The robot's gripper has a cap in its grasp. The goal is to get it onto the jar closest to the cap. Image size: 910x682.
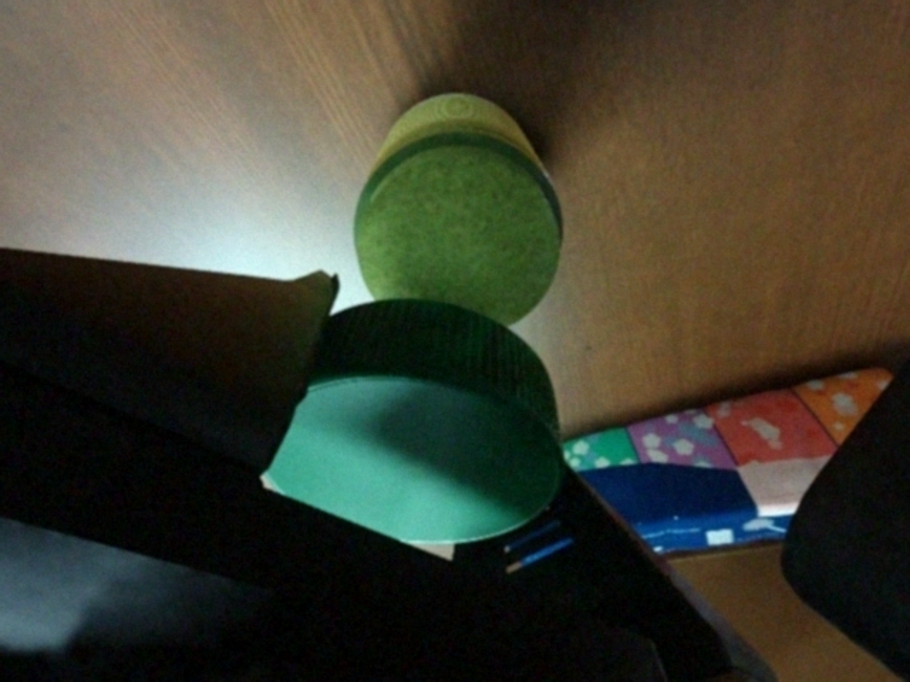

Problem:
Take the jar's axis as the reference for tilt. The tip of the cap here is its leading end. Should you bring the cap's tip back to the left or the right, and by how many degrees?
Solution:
The left, 3°
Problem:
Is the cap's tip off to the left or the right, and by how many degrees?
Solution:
The right, 3°
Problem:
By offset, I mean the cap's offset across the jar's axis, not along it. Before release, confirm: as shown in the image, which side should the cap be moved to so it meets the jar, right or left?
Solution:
Right
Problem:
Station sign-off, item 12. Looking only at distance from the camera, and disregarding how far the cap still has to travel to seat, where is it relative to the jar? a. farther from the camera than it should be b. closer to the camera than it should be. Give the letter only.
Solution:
a
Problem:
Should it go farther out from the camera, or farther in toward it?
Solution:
Farther in toward the camera, 20 mm.
